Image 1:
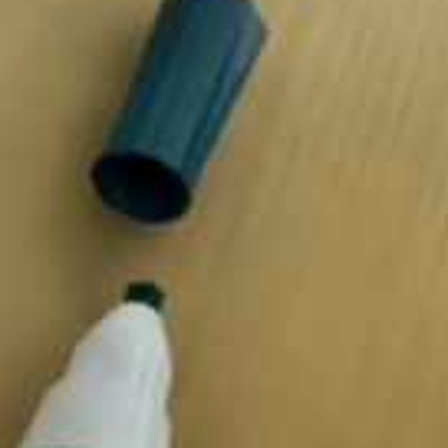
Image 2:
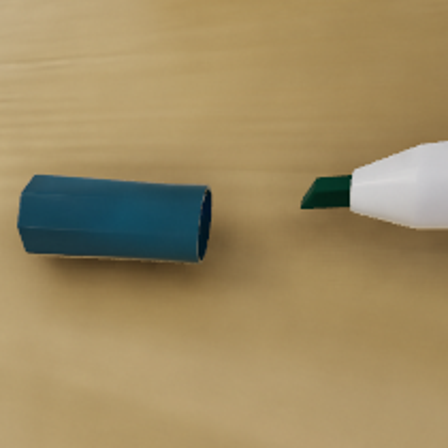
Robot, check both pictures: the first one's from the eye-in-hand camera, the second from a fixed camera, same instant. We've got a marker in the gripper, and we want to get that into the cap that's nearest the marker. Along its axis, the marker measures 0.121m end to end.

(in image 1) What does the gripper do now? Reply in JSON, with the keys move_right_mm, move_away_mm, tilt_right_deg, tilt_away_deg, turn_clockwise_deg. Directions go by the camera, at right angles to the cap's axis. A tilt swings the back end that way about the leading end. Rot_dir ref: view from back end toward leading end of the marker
{"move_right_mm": -5.4, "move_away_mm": 0.0, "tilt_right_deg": -3, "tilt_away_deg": 12, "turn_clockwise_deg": 0}
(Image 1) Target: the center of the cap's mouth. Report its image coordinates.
[140, 187]
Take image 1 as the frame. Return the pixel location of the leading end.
[143, 285]
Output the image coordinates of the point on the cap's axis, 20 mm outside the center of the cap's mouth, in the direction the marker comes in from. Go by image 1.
[91, 299]
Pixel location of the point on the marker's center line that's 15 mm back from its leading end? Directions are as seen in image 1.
[118, 365]
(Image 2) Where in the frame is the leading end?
[300, 197]
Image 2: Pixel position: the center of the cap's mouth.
[205, 225]
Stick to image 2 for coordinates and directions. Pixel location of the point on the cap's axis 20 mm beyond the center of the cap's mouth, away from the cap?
[331, 232]
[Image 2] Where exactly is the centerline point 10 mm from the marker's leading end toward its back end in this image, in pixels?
[372, 193]
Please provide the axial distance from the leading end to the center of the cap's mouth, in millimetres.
14.7
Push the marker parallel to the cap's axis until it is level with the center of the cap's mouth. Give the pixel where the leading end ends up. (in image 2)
[208, 195]
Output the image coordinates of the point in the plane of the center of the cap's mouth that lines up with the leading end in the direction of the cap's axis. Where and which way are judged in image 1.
[177, 203]
